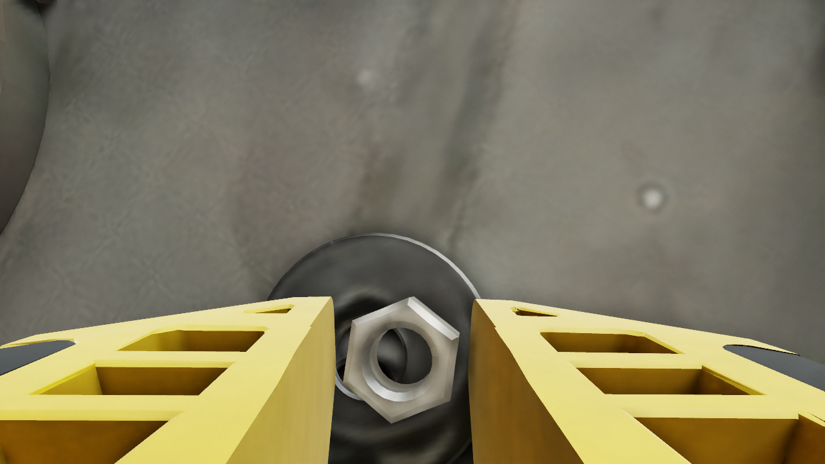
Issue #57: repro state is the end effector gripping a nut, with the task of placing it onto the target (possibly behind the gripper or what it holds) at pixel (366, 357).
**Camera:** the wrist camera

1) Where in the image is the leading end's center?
(405, 354)

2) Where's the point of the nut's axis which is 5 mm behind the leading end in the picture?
(401, 358)

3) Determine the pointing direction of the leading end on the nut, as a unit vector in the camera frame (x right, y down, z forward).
[0.11, 0.09, 0.99]

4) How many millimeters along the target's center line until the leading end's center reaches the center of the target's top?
9.0 mm

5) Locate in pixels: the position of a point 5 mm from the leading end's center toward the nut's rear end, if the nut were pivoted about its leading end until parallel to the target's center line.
(398, 354)

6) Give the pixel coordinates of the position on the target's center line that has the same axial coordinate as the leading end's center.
(350, 359)

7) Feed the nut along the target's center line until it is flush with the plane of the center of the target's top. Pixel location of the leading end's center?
(417, 353)

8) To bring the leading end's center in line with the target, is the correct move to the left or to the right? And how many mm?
8.8 mm left

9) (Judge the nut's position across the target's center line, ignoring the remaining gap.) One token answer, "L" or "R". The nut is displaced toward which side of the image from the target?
R

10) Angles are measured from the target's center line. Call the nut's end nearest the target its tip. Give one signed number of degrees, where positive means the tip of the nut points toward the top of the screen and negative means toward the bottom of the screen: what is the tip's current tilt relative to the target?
6

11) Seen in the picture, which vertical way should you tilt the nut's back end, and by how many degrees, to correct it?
Up, 6°

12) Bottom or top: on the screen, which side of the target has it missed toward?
top

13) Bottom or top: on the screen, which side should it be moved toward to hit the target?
bottom

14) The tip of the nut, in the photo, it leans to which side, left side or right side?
left

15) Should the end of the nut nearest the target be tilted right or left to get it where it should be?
right
